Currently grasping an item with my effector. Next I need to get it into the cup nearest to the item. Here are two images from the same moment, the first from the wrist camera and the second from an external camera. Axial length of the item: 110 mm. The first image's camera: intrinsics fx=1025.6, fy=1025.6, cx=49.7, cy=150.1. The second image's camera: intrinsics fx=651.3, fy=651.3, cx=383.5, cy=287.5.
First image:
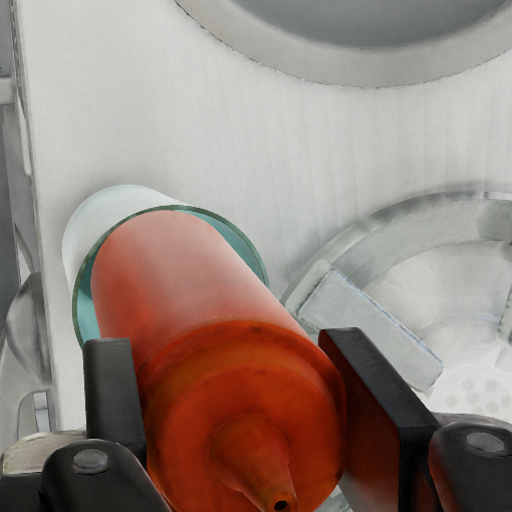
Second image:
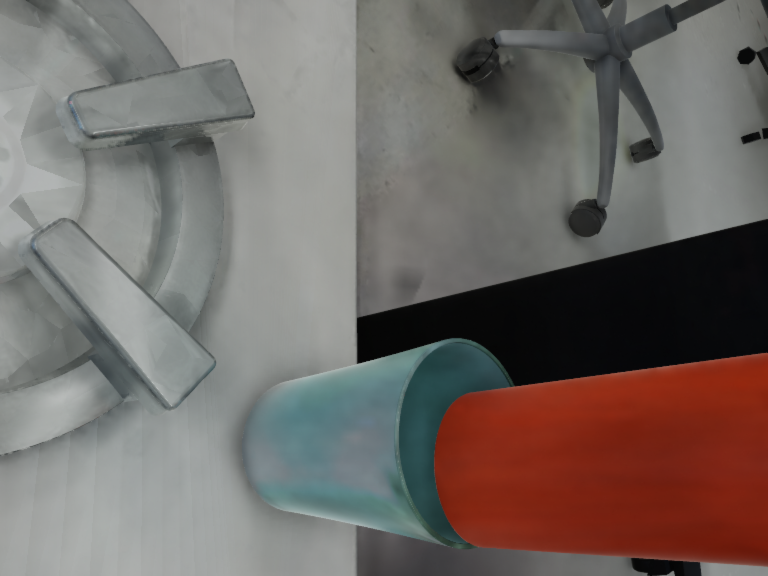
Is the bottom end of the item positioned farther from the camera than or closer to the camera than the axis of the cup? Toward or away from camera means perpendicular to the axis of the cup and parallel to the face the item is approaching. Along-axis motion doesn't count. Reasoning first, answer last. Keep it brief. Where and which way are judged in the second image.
The second image: leading end at (478,467), cup at (468,439)
The first image: leading end at (163,281), cup at (172,305)
Let g be the gap along the axis, d the offset away from the second image's camera, and s the offset downward in the second image
s ≈ 6.3 mm
In the second image it looks 1.9 mm out along the axis: 0.77 g + 0.64 d - 0.02 s = 1.9
In the first image it looks 1.9 mm across the axis (right is positive): -0.85 d + 0.53 s = 1.9
Solving: g = 1.2 mm, d = 1.7 mm
=> Farther
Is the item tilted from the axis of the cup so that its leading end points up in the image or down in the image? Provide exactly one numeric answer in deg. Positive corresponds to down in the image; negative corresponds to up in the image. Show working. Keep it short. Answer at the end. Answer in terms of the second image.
Leading end at (478,467)
50 mm back along its center line: (708,459)
If it were straight, that would be at (703,468)
The difference has a component of 9.4 px up in the image
At about 5.89 px/mm, that's 9.4 / 5.89 = 1.6 mm
Its rear end leans asin(1.6 / 50) = 2° that way, so its leading end points down in the image
=> 2
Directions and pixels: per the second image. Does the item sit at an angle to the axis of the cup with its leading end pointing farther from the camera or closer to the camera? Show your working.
Leading end at (478,467)
50 mm back along its center line: (708,459)
If it were straight, that would be at (703,468)
The difference has a component of 7.2 px farther from the camera
At about 2.26 px/mm, that's 7.2 / 2.26 = 3.2 mm
Its rear end leans asin(3.2 / 50) = 4° that way, so its leading end points closer to the camera
=> Closer
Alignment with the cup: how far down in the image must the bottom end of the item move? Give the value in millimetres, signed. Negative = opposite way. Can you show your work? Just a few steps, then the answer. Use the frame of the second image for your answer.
Leading end at (478,467), cup at (468,439)
Gap along the axis ≈ 1.2 mm
Pushed straight in, it lands at (474,467)
Its miss has a component of 28.0 px down in the image
Scale that way ≈ 4.47 px/mm
Offset = 28.0 / 4.47 = 6.3 mm
=> -6.3
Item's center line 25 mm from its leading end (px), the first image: (179,313)
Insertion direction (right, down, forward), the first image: [-0.09, -0.11, 0.99]
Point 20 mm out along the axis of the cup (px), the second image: (542,437)
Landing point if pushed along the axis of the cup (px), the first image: (162,280)
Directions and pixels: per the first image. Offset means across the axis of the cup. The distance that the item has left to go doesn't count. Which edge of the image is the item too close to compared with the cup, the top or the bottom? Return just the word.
top
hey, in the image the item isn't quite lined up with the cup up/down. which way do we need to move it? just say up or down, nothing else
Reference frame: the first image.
down
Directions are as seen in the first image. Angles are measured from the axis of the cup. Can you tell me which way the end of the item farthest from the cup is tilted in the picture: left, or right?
Left
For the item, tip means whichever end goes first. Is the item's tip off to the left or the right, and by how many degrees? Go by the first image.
The right, 3°
